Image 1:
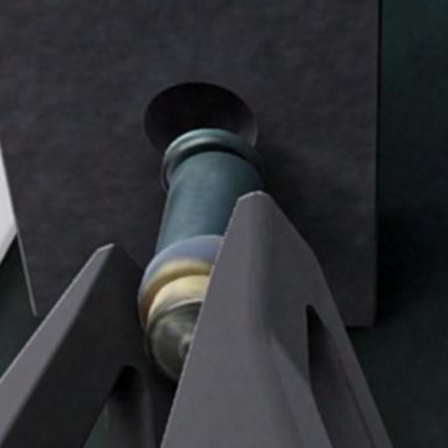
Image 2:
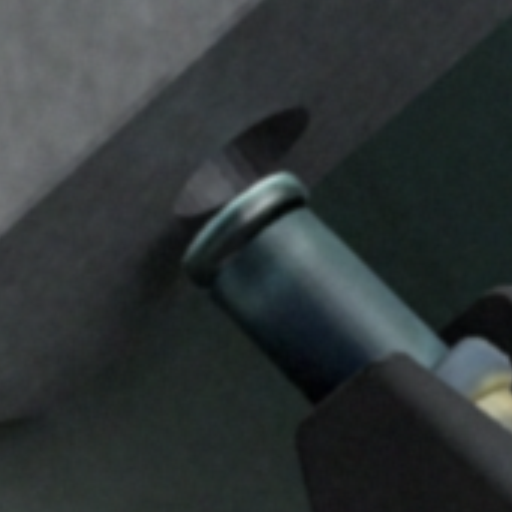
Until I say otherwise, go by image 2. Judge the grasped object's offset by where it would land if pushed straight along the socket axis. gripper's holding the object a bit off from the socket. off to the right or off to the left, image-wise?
to the left
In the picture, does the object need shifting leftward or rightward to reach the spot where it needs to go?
It needs shifting rightward.
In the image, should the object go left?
No
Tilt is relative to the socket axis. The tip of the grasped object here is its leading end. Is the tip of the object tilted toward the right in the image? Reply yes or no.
no
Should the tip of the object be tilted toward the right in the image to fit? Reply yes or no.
yes
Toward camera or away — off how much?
3 mm away from the camera.
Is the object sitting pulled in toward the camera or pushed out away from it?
Pushed out away from the camera, 3 mm.
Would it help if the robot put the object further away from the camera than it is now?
No
